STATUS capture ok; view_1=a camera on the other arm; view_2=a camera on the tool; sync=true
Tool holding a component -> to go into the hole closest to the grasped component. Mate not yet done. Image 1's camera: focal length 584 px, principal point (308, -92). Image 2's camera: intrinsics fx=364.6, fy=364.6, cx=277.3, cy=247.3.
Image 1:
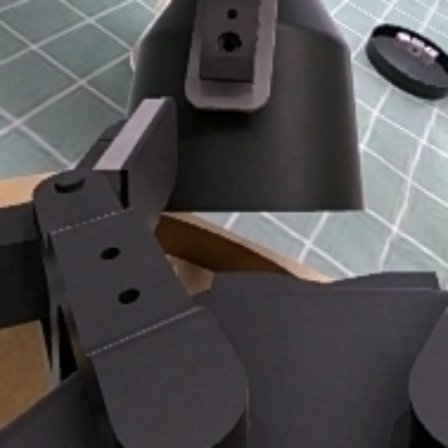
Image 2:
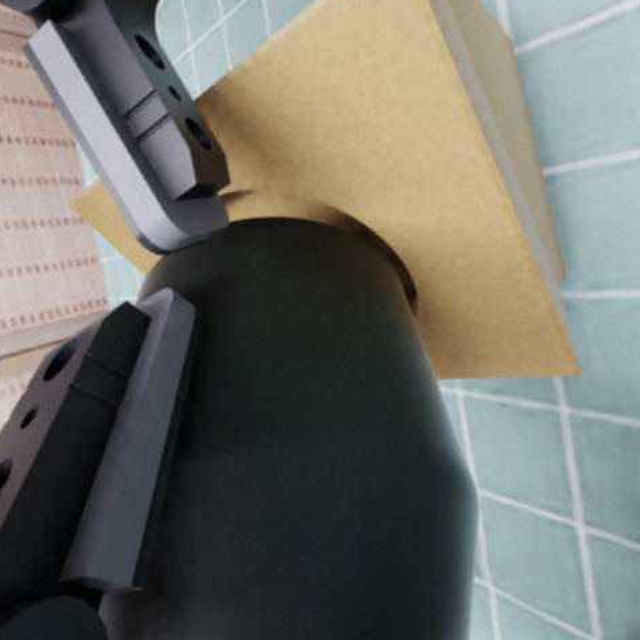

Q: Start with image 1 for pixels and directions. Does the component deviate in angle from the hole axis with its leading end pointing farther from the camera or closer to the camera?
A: closer

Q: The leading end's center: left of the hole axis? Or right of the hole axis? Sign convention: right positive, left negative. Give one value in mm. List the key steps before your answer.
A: Leading end at (238, 210), hole at (219, 264)
Gap along the axis ≈ 15.2 mm
Pushed straight in, it lands at (217, 263)
Its miss has a component of 2.0 px left
Scale that way ≈ 3.38 px/mm
Offset = 2.0 / 3.38 = 0.6 mm
=> -0.6

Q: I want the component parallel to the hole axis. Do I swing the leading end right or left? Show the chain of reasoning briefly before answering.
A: Leading end at (238, 210)
20 mm back along its center line: (242, 140)
If it were straight, that would be at (264, 145)
The difference has a component of 23.1 px left
At about 3.14 px/mm, that's 23.1 / 3.14 = 7.4 mm
Its tail end leans asin(7.4 / 20) = 22° that way, so its leading end points right
=> left
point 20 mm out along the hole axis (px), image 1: (247, 195)
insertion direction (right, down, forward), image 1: [-0.37, 0.87, -0.33]
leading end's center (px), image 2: (272, 329)
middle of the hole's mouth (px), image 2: (287, 292)
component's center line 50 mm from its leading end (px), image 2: (278, 543)
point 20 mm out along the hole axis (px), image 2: (266, 345)
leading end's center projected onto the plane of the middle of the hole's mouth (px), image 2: (288, 291)
